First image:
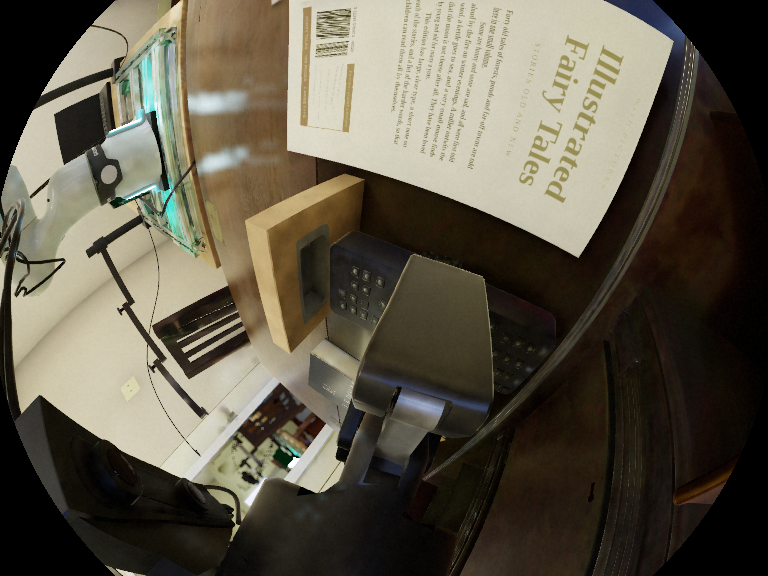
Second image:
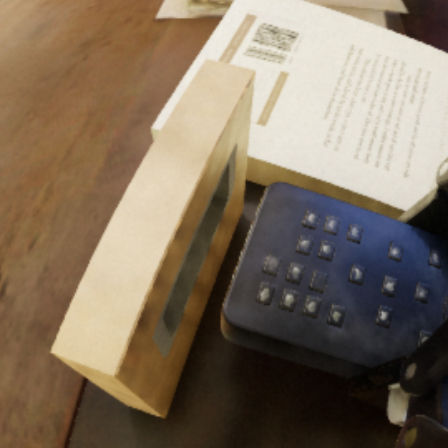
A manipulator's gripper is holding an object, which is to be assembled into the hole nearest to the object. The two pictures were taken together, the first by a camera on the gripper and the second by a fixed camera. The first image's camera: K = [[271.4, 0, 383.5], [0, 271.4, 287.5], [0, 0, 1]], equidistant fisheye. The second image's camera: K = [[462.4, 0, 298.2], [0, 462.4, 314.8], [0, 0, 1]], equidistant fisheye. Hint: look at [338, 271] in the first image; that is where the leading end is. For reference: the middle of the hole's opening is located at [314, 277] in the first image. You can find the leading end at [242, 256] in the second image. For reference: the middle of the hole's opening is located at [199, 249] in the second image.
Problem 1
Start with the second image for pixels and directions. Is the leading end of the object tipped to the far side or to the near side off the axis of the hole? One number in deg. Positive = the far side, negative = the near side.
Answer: -1

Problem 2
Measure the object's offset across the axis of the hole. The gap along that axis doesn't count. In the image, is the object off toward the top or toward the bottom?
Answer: Top

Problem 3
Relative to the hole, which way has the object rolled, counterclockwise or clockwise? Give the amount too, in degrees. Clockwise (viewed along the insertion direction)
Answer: 1° clockwise

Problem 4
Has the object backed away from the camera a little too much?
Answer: Yes

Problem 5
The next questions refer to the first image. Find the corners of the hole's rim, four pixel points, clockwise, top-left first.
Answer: [299, 250], [326, 232], [326, 297], [305, 317]

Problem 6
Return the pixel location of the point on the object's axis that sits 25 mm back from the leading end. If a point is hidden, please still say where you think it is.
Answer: [371, 286]

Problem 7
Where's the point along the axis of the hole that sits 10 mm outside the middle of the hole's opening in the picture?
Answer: [326, 283]

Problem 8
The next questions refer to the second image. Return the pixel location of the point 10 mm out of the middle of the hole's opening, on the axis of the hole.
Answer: [227, 257]

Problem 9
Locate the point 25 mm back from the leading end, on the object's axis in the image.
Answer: [310, 277]

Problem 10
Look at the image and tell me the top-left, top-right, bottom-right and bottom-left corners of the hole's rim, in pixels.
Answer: [229, 159], [228, 199], [171, 340], [162, 316]

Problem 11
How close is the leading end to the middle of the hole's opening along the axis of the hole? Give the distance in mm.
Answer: 14 mm

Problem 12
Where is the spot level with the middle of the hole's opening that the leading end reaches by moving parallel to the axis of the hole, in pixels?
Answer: [206, 245]

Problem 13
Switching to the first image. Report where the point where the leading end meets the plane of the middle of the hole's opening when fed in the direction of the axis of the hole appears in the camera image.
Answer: [322, 263]

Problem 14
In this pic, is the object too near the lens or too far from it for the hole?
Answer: Too far

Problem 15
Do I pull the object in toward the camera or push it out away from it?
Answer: Pull it in toward the camera, 1 mm.
